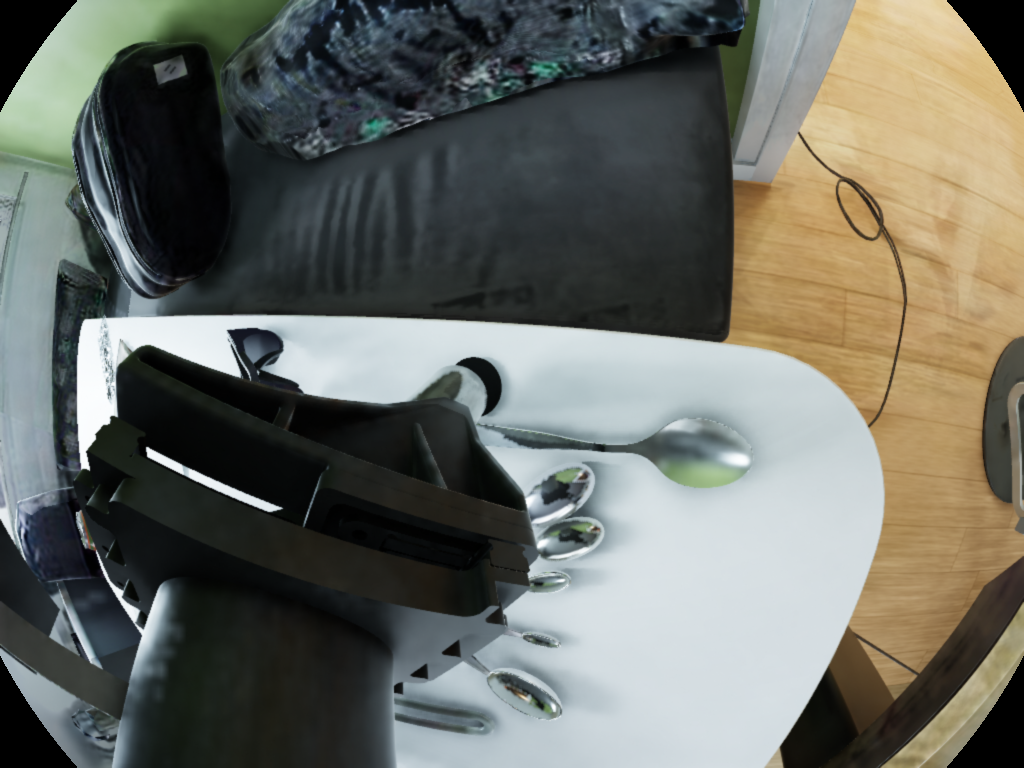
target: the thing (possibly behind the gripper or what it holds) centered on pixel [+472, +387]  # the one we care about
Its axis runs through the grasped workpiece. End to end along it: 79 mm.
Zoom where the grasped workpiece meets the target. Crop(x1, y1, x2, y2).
crop(390, 330, 540, 480)
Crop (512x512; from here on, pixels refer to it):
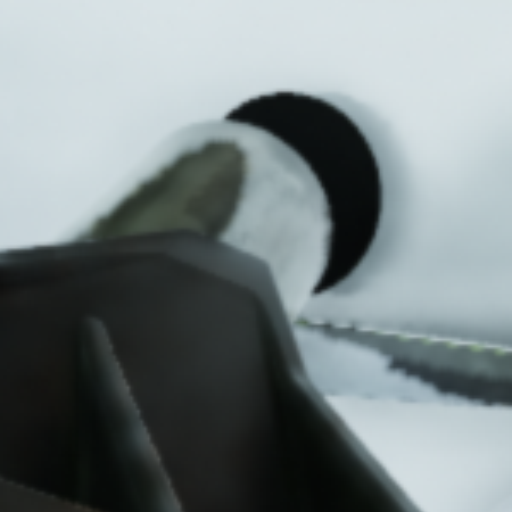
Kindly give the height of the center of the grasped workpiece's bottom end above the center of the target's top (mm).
13.0 mm
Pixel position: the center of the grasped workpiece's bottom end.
(228, 222)
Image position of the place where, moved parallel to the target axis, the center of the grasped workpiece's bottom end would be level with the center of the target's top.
(266, 220)
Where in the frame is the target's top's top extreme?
(277, 91)
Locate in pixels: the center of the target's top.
(282, 196)
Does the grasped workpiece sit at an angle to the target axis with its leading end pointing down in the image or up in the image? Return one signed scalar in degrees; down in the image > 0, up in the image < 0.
-20
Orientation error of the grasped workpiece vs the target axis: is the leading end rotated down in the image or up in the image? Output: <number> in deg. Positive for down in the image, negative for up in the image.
-20
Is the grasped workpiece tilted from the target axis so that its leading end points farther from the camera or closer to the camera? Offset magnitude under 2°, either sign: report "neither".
farther
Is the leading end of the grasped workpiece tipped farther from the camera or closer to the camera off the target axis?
farther
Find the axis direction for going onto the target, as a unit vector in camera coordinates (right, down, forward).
[0.34, 0.00, 0.94]
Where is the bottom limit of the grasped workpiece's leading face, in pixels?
(245, 319)
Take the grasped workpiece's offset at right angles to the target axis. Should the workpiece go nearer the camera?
Yes
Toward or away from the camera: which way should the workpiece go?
Toward the camera
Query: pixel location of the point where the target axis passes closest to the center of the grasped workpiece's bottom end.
(245, 197)
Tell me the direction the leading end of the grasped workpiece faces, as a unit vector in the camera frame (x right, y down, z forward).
[0.18, -0.34, 0.92]
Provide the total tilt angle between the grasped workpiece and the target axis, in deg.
22°
